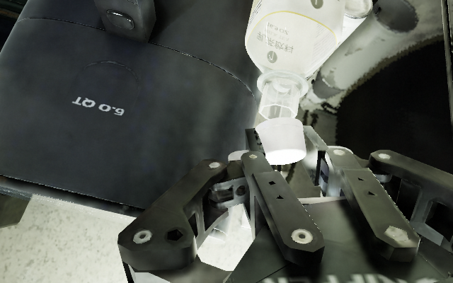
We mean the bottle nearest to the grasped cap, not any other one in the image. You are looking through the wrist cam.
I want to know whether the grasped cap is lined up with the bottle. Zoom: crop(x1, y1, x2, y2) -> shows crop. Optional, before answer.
crop(230, 90, 330, 190)
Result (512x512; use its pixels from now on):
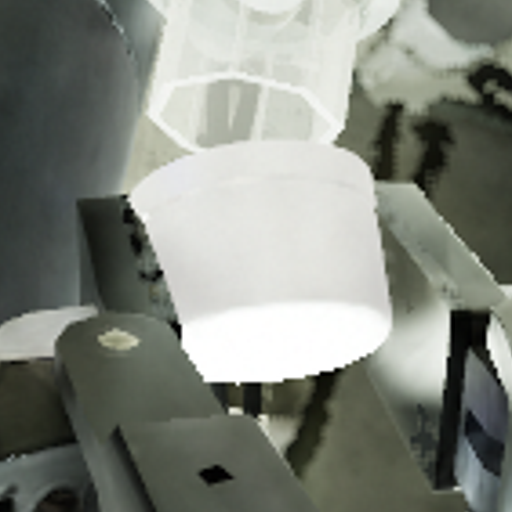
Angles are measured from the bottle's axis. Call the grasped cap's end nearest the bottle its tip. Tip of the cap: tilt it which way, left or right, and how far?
15.2° to the right
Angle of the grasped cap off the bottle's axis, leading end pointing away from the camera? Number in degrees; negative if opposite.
0.9
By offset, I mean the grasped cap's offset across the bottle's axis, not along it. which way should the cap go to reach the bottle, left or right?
left
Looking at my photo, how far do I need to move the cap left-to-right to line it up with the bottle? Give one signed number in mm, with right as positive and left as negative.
-2.0 mm
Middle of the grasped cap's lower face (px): [247, 194]
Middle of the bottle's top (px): [242, 121]
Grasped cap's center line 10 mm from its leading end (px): [257, 270]
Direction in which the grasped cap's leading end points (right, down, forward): [-0.04, -0.92, 0.39]
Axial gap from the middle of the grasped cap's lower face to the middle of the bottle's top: 0.0087 m
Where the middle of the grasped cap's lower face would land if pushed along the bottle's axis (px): [258, 131]
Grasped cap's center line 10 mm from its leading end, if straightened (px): [234, 270]
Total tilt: 15.2°
